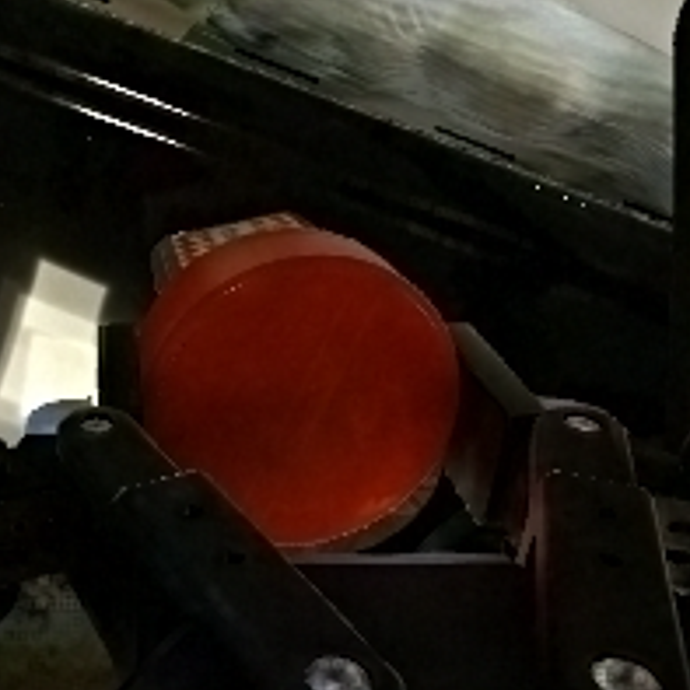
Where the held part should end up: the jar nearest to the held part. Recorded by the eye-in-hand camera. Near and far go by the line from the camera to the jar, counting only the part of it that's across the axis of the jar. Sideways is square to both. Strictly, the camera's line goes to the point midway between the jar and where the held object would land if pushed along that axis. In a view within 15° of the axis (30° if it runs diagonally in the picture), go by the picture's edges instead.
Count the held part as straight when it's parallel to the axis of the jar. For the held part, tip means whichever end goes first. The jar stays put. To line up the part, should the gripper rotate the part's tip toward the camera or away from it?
Rotate the tip 5° away from the camera.

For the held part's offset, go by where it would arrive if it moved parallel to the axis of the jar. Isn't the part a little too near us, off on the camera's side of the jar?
Yes
